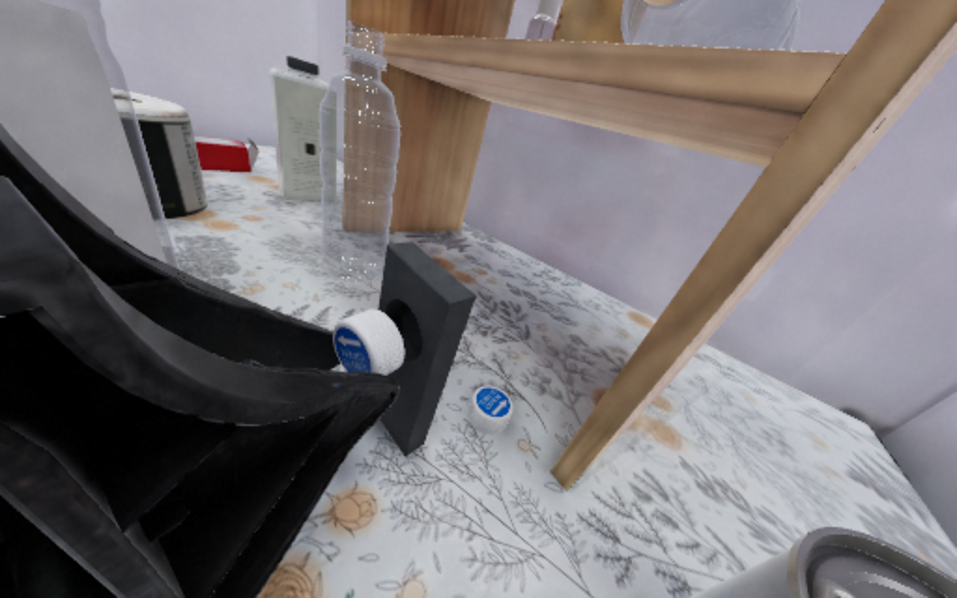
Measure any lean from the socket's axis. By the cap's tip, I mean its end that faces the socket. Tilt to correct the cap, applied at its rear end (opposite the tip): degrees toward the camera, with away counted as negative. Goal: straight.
-7°
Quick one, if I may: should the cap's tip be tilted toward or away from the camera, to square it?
Toward
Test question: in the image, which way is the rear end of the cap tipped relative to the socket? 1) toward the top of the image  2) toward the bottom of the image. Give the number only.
2
